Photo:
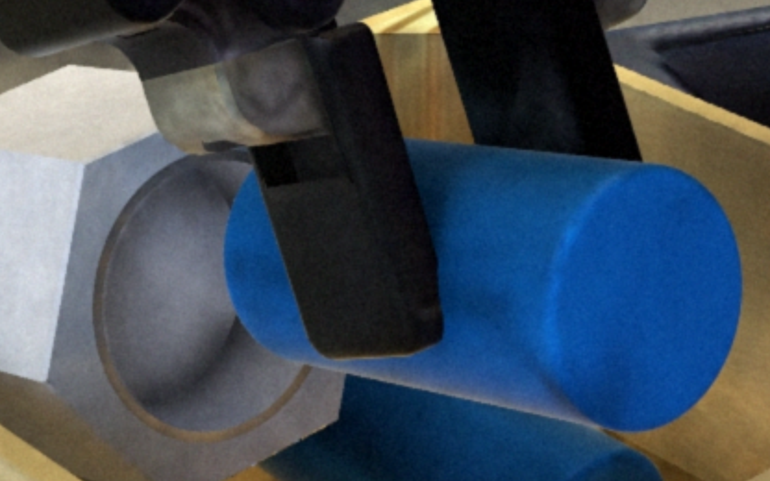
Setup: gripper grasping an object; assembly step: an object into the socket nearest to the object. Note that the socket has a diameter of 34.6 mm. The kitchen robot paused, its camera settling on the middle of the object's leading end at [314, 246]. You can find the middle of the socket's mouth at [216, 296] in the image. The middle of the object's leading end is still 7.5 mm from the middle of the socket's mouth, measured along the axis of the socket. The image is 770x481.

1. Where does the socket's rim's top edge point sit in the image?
[242, 162]

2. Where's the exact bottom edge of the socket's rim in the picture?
[190, 431]

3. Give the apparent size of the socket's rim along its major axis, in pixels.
274

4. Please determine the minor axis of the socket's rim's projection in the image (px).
218

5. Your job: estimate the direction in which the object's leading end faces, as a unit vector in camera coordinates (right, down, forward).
[-0.58, -0.10, 0.81]

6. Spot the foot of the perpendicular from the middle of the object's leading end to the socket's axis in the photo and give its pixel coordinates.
[251, 304]

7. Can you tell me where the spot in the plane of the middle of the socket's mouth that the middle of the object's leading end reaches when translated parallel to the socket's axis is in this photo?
[278, 239]

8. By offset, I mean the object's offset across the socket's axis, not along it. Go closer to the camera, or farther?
Closer.

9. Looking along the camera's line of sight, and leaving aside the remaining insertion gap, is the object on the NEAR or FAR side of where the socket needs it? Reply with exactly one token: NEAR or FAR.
FAR

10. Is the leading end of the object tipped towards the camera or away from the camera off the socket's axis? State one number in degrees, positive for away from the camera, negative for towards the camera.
0.4

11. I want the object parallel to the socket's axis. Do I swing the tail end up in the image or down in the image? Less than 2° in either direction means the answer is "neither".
neither
